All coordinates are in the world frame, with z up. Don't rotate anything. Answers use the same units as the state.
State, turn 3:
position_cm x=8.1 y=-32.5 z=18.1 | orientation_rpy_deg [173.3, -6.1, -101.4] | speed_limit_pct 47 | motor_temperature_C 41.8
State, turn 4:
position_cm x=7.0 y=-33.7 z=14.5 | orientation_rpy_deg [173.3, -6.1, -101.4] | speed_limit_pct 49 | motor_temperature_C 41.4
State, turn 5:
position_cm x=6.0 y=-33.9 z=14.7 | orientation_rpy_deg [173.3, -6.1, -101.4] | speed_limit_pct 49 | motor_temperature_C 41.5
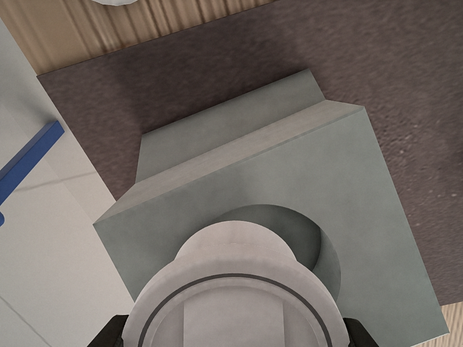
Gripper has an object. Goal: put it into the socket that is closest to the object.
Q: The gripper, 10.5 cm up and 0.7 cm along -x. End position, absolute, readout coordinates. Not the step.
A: x=5.3 y=-33.9 z=25.2
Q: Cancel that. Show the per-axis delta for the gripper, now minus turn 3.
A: x=-2.1 y=-1.4 z=-3.4
